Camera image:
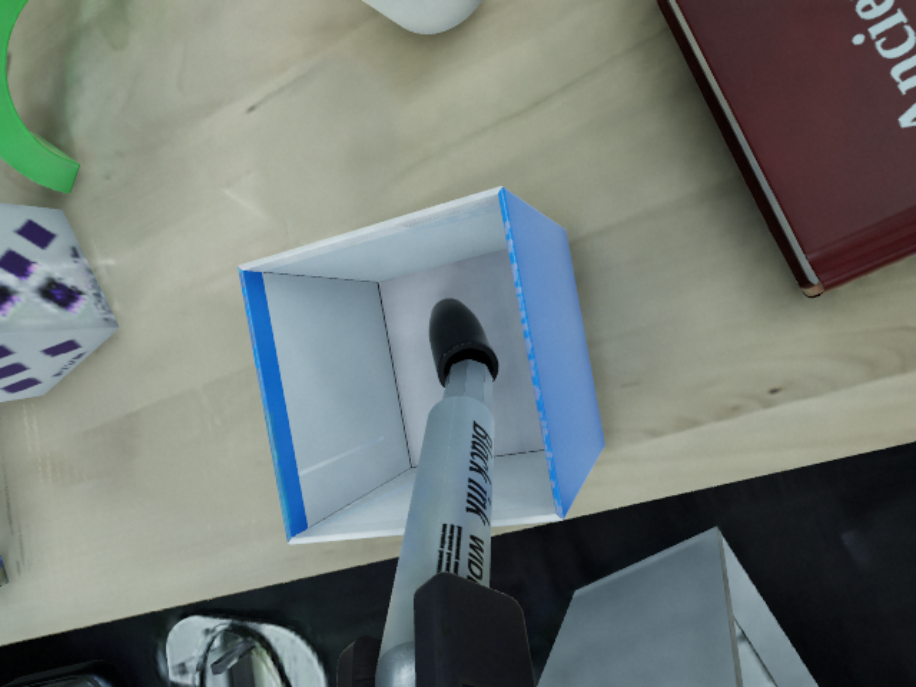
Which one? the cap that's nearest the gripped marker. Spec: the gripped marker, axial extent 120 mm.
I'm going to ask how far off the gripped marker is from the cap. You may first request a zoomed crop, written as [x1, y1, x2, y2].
[390, 300, 600, 510]
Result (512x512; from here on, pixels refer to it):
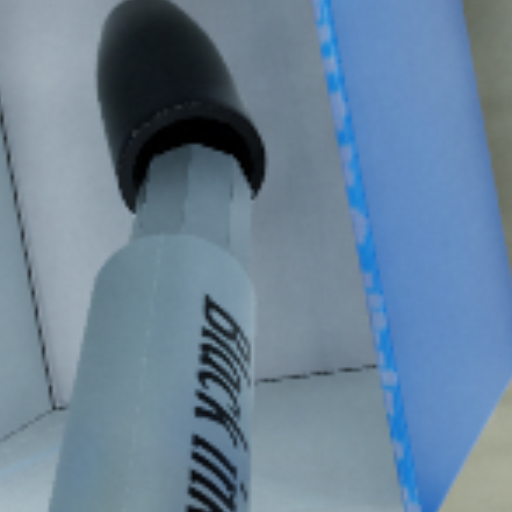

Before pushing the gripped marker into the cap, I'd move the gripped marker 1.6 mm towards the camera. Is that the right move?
Not yet. Tilt the gripped marker's tail end 13° right and 4° away from the camera, pivoting on its leading end. Then make that move, and guide it straight in.

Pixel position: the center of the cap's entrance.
(193, 171)

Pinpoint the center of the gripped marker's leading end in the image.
(195, 192)

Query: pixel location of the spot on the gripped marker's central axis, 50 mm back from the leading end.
(170, 417)

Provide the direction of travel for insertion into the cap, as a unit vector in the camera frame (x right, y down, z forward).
[-0.16, -0.46, 0.88]

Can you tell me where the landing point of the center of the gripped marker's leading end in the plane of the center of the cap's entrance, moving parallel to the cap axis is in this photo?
(191, 181)

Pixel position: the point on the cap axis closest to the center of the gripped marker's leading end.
(196, 182)
